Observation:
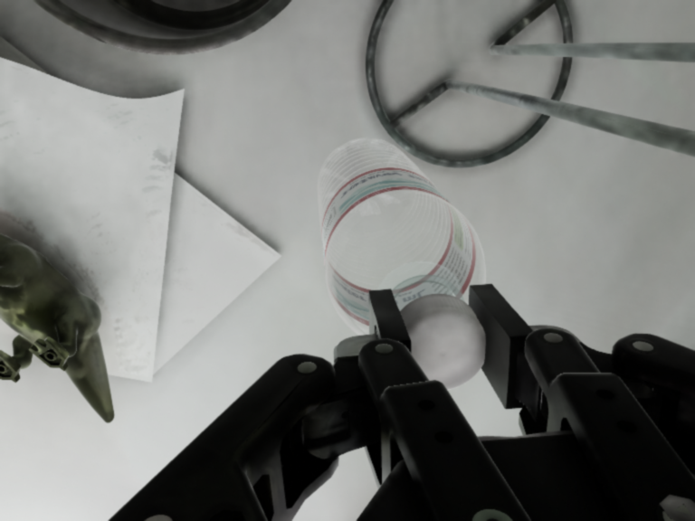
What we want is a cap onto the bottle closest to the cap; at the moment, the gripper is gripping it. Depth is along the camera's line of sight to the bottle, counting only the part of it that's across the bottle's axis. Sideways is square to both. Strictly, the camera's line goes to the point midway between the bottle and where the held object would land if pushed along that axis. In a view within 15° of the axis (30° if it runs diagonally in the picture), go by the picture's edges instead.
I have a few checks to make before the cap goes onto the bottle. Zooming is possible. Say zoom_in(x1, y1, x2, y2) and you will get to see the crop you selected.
zoom_in(320, 230, 510, 420)
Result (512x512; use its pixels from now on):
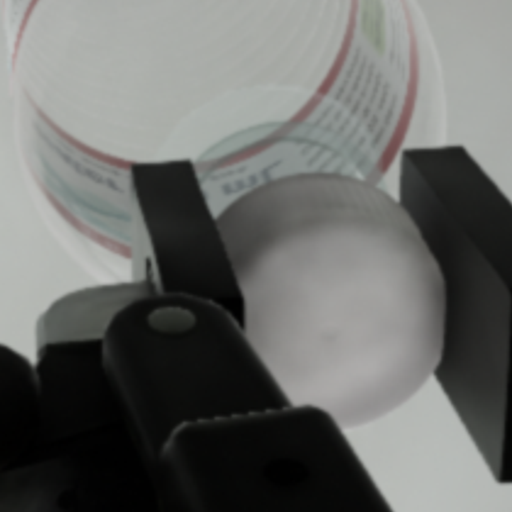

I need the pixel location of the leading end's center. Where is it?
(308, 282)

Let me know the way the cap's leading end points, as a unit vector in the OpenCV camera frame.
[-0.06, -0.34, 0.94]

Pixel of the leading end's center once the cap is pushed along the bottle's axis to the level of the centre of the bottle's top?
(283, 229)

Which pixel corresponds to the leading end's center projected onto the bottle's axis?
(304, 284)

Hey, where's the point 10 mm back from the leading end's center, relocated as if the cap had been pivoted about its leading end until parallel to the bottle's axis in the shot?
(330, 330)

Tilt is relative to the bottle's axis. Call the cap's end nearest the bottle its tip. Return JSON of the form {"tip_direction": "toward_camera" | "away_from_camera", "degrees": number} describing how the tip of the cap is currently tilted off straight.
{"tip_direction": "away_from_camera", "degrees": 3}

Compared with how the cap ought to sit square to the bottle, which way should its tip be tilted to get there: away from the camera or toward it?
Toward it

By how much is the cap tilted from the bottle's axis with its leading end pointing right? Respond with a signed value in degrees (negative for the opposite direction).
0

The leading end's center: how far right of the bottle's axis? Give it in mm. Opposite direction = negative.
0.5
